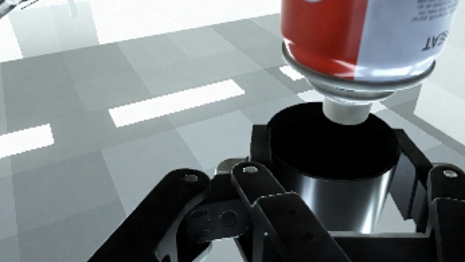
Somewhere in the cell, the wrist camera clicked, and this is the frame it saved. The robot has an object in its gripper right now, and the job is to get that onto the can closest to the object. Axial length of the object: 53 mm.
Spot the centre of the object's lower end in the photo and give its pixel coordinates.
(331, 135)
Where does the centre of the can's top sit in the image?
(345, 113)
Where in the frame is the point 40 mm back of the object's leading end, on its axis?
(319, 207)
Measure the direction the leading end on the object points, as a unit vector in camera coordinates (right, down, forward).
[0.02, -0.81, -0.59]
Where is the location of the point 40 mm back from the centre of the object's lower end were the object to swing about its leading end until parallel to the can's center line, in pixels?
(320, 207)
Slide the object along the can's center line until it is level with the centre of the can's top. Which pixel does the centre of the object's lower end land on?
(335, 112)
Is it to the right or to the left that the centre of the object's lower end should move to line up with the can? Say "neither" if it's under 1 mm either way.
Right
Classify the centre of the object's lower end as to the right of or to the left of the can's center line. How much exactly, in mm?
Left, 3.7 mm
